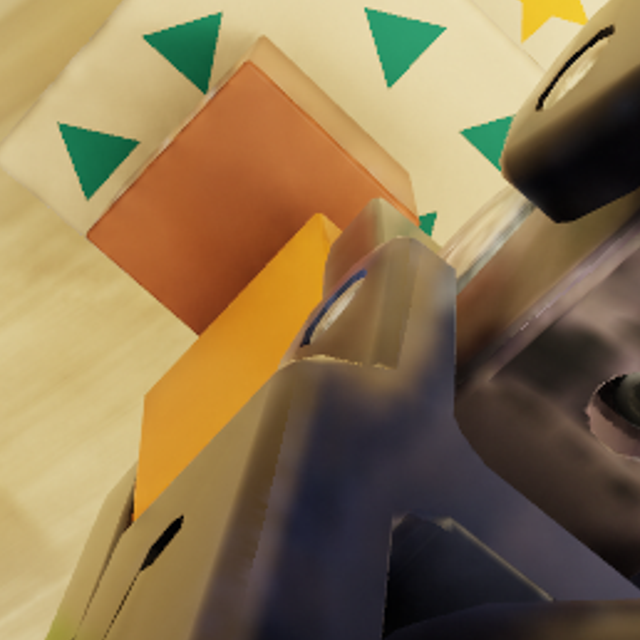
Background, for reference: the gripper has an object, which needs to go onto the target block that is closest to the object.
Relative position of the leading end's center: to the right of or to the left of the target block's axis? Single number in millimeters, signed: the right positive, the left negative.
9.3
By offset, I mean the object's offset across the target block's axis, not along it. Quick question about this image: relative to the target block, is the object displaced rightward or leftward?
It's displaced rightward.
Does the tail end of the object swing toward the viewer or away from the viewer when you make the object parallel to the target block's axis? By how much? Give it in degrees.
3 deg toward
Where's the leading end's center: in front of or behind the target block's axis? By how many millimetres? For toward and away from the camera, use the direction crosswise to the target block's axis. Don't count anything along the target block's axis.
11.2 mm behind
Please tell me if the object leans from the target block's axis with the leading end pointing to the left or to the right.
Left
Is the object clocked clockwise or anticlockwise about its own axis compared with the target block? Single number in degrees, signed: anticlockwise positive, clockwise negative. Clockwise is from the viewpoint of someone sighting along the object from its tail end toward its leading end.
1
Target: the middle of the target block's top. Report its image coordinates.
x=253, y=230
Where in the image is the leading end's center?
x=325, y=382
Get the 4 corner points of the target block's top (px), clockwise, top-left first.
x=248, y=56, x=424, y=223, x=257, y=391, x=80, y=237
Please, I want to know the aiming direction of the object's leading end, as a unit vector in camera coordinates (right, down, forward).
[-0.13, -0.38, 0.92]
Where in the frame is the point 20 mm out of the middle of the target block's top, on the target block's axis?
x=239, y=284
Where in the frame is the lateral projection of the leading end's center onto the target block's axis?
x=244, y=261
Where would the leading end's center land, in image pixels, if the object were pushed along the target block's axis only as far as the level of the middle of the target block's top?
x=326, y=342
